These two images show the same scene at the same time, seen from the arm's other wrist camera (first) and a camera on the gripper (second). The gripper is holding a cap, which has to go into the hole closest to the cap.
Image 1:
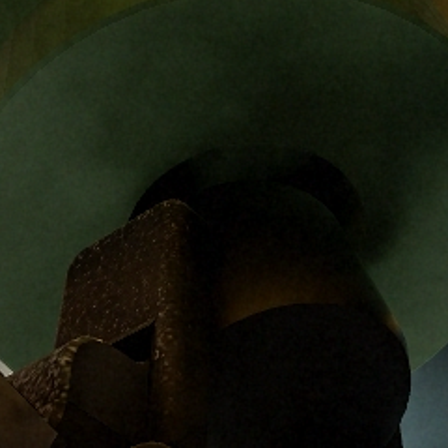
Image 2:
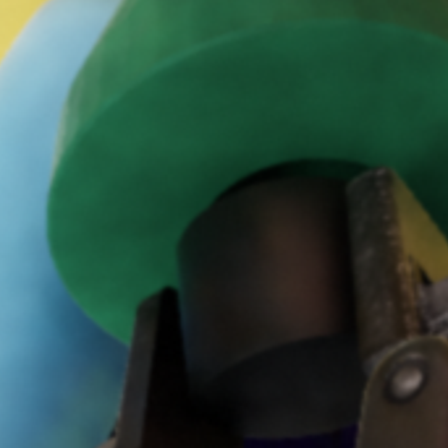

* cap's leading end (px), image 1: (234, 283)
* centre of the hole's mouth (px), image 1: (246, 244)
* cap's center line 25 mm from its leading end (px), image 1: (280, 398)
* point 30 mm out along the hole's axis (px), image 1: (278, 396)
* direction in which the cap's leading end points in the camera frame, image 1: [-0.26, -0.41, 0.87]
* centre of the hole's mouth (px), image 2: (306, 240)
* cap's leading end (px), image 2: (285, 247)
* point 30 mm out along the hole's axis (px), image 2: (331, 385)
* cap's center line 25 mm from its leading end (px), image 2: (315, 380)
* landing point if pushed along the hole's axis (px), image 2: (283, 231)
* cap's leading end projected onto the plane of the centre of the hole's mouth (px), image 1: (231, 267)

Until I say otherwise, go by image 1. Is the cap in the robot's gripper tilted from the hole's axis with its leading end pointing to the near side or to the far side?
far side

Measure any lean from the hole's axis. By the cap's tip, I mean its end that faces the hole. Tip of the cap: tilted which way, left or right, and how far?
7° to the left

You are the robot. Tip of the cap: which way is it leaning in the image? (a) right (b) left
b

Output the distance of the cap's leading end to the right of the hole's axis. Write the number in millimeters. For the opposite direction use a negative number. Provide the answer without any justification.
-3

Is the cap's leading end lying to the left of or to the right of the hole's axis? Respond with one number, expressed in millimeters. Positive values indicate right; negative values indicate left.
-3

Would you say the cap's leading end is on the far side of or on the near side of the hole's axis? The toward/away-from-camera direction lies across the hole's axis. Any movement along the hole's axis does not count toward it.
far side
